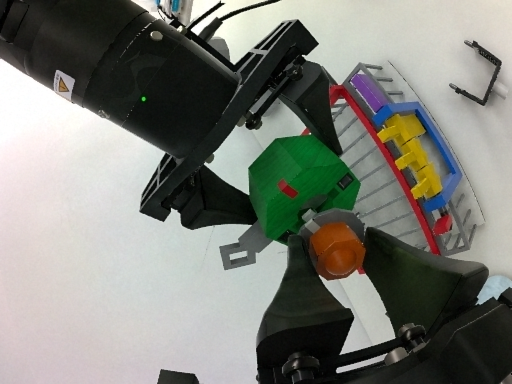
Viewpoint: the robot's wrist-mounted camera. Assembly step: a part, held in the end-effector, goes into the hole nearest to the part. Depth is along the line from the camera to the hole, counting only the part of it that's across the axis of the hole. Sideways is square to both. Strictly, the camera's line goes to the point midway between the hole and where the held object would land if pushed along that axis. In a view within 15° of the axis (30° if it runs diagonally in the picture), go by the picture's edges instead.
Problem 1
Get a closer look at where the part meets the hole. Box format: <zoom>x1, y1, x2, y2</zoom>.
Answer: <zoom>250, 160, 380, 290</zoom>
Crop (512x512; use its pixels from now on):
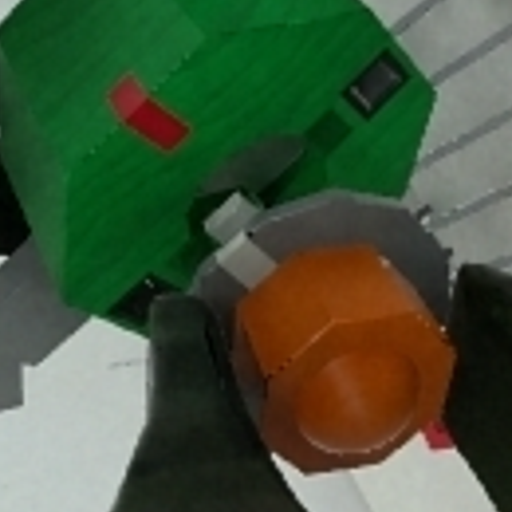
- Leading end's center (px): [291, 267]
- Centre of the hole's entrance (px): [259, 197]
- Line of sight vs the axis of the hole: 53°
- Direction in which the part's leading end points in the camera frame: [-0.03, -0.40, 0.92]
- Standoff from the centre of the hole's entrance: 12.4 mm
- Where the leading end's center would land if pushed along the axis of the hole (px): [255, 215]
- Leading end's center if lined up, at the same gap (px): [296, 249]
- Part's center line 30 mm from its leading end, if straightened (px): [392, 415]

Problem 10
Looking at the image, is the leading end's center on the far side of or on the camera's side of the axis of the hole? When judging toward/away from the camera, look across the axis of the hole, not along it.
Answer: Far side

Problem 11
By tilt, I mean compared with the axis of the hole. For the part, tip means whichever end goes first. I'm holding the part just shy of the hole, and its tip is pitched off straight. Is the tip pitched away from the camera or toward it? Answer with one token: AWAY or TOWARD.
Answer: AWAY

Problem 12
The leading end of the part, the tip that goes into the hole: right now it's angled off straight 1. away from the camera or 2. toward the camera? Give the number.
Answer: 1

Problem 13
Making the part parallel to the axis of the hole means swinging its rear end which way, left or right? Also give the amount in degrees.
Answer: Right, 4°

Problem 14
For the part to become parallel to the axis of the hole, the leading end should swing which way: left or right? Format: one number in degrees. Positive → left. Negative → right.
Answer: 4
